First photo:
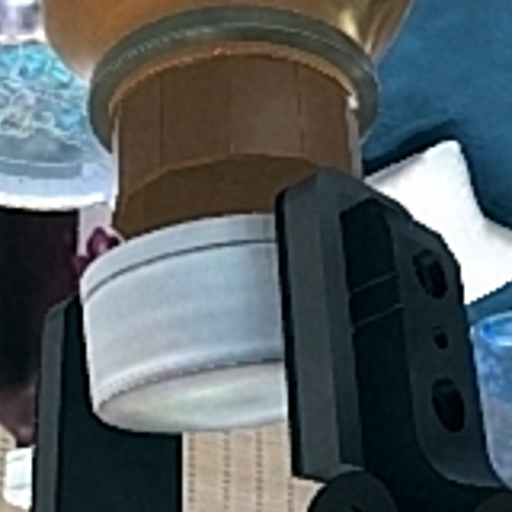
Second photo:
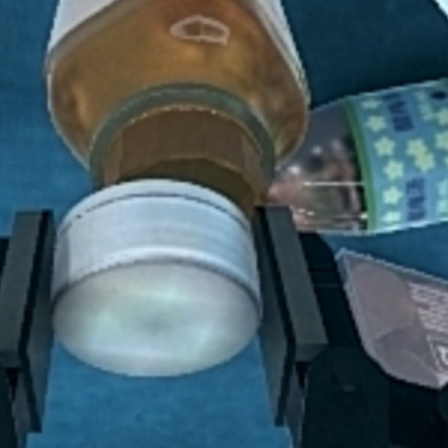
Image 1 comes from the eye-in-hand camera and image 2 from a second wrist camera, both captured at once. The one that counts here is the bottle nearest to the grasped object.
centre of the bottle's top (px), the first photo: [238, 219]
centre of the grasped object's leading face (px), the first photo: [226, 272]
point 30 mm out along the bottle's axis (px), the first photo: [246, 432]
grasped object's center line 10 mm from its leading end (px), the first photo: [235, 340]
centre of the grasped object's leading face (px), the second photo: [154, 247]
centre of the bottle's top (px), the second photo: [185, 218]
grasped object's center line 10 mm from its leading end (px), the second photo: [155, 287]
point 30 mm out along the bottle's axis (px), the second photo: [191, 332]
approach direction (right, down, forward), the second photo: [-0.01, -0.61, 0.79]
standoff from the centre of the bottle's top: 4.6 mm
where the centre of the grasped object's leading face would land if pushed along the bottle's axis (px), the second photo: [154, 232]
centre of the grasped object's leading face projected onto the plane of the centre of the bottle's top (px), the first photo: [225, 243]
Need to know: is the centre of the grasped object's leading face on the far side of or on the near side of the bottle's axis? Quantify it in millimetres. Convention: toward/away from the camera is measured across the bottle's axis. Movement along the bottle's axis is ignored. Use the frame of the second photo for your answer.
far side, 3.7 mm
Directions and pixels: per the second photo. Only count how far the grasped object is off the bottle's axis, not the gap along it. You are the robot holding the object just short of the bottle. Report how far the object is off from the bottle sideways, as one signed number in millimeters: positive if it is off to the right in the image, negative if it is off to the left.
-6.6 mm
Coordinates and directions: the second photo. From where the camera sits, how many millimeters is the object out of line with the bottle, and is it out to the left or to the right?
6.6 mm, to the left
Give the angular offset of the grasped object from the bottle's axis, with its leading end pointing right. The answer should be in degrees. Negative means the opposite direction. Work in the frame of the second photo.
0
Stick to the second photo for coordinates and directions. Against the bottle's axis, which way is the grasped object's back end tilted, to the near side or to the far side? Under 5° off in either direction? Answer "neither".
far side
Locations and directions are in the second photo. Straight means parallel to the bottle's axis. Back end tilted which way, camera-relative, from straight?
Away from the camera.
